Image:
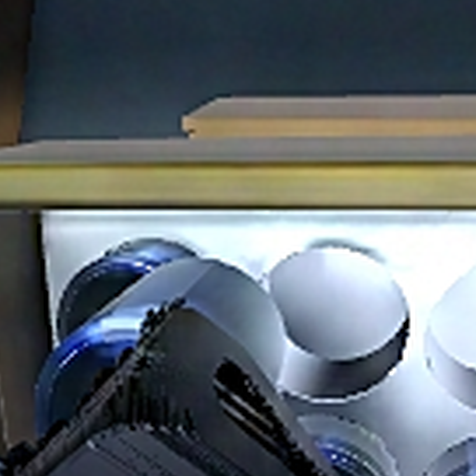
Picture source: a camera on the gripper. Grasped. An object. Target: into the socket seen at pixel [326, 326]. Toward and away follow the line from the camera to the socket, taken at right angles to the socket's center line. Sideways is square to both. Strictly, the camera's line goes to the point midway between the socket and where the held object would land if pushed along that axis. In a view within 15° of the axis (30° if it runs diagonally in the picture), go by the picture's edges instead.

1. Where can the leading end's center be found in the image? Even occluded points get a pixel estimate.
(200, 342)
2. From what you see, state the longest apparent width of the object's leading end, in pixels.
172 px
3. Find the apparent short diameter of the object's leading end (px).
161 px
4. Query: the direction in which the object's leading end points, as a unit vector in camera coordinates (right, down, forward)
[0.30, -0.37, 0.88]
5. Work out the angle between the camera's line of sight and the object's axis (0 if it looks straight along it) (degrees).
22°
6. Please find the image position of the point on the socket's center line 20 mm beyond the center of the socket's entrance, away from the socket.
(316, 350)
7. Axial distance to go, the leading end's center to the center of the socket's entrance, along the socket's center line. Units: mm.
Unclear at this size: about 18 to 41 mm. A closer look would settle it.
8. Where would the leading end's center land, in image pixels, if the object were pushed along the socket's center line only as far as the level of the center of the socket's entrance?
(230, 304)
